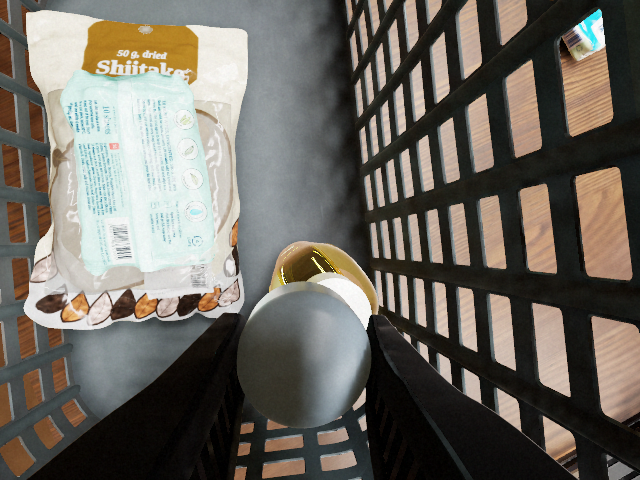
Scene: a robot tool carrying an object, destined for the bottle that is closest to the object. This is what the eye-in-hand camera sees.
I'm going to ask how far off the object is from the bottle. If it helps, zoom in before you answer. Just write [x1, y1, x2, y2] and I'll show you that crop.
[170, 210, 380, 420]
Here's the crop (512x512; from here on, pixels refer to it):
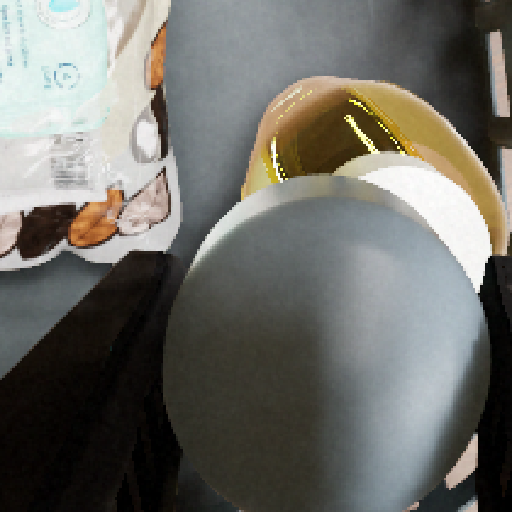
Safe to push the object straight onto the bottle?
No. Move the object 12.4 mm right and 1.8 mm up in the image. Then slide it straight on.
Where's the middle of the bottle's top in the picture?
(401, 259)
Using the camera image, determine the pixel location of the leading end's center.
(323, 312)
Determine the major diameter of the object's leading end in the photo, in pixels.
280
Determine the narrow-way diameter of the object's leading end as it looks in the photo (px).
272
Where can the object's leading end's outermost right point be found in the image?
(459, 309)
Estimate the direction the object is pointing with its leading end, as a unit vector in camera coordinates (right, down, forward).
[-0.08, 0.02, 1.00]
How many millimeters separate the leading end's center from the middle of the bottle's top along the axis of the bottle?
Can't tell exactly from nearly end-on: probably 13 to 27 mm. A look from the side would help.
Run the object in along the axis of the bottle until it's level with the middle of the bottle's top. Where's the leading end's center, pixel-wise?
(319, 272)
